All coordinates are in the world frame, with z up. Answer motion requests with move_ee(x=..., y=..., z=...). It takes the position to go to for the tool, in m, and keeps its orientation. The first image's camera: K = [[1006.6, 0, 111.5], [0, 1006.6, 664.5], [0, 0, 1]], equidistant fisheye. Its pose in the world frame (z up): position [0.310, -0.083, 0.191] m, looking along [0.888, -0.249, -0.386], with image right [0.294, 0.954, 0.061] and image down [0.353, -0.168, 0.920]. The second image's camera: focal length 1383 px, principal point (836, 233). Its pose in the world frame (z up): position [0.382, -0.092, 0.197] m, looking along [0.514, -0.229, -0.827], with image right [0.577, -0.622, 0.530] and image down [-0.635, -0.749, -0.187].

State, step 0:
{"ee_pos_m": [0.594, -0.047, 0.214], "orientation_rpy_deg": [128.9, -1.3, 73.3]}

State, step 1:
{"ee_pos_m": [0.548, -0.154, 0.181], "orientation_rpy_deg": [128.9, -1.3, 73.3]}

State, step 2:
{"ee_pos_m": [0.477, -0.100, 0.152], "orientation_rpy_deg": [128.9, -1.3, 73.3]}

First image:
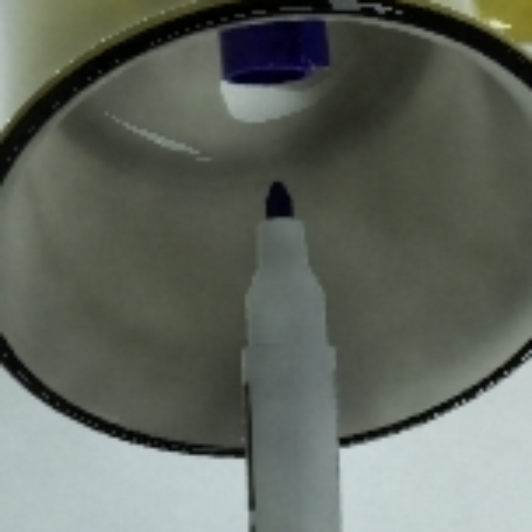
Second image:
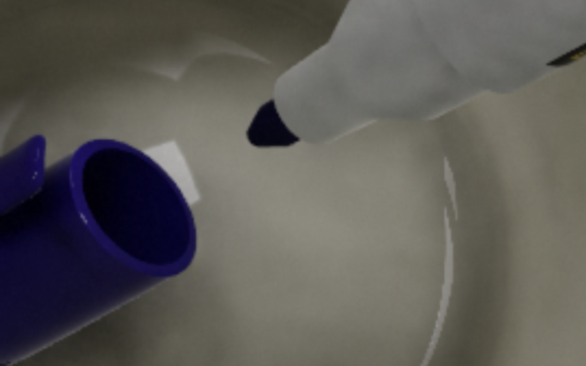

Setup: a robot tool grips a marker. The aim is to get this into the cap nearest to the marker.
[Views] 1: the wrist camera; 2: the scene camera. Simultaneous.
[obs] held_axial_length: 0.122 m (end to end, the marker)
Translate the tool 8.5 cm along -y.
move_ee(x=0.477, y=-0.185, z=0.152)

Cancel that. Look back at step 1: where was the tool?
[0.548, -0.154, 0.181]
